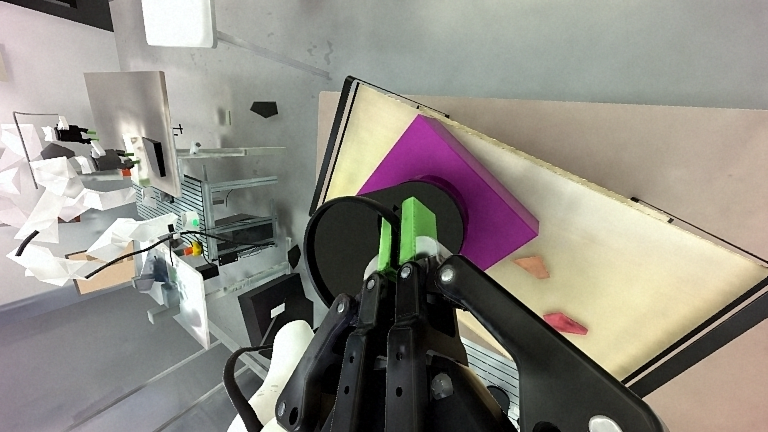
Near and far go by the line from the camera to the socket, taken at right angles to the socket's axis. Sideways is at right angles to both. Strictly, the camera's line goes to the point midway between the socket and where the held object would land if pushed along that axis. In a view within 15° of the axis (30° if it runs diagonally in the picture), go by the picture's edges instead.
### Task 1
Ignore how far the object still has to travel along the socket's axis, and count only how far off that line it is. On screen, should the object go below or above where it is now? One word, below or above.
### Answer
above

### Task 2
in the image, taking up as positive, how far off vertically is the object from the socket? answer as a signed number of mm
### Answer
-4.6 mm

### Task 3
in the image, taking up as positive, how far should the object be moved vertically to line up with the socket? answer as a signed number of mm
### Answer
+4.6 mm

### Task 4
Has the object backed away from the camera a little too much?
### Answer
No

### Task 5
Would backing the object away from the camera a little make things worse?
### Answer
No
